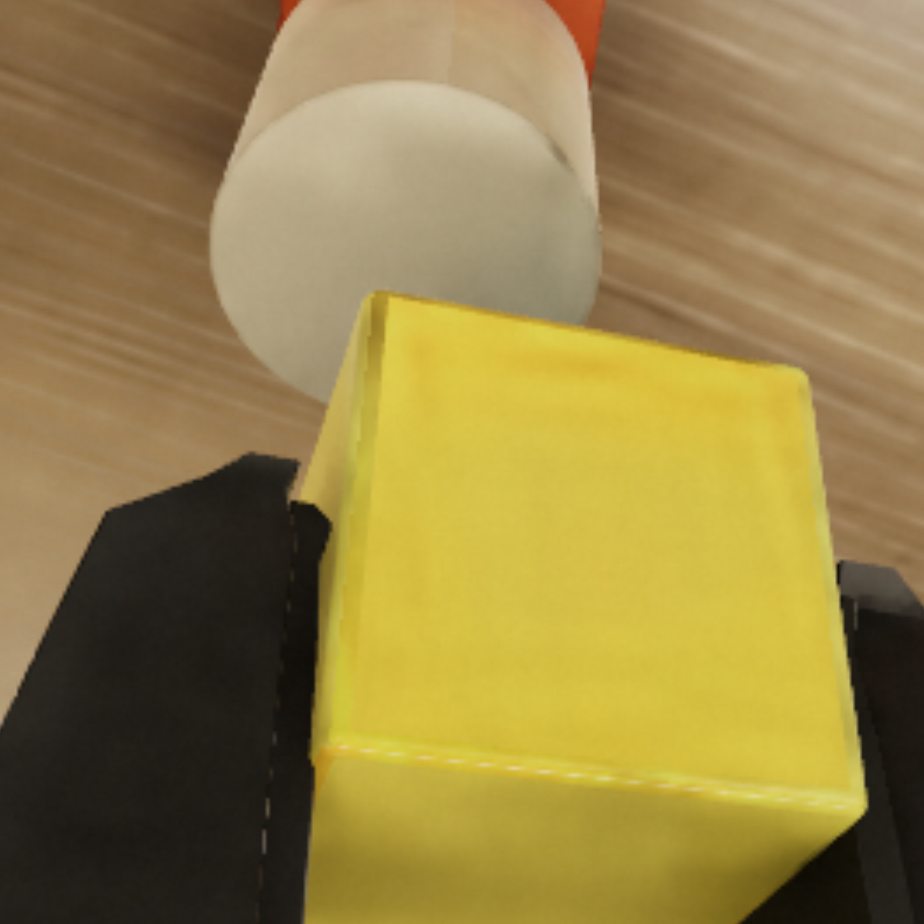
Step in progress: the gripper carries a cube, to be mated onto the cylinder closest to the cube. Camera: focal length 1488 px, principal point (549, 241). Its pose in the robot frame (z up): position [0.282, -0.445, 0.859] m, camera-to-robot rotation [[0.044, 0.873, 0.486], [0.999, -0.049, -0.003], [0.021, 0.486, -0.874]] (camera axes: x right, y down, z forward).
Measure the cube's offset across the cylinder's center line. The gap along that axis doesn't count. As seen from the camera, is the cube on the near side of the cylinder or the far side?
far

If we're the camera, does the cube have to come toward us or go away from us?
toward us

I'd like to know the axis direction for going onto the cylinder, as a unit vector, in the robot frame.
[0.00, 0.00, -1.00]

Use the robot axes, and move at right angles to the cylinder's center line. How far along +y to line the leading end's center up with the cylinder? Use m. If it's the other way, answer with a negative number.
-0.0090

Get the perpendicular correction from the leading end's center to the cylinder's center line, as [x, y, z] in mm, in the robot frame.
[-7.4, -9.0, 0.0]

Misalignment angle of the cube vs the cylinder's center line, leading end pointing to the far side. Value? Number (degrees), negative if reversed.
-18

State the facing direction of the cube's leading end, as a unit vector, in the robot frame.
[-0.31, 0.03, -0.95]

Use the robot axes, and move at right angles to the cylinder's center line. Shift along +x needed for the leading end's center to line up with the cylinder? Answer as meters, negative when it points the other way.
-0.0074

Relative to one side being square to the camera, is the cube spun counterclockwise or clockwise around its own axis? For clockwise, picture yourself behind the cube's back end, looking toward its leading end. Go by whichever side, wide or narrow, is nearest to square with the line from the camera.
clockwise
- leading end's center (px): (532, 452)
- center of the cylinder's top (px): (406, 263)
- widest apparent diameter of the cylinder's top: 394 px
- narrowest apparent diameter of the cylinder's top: 341 px
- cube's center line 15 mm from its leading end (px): (531, 651)
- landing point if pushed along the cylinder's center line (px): (530, 340)
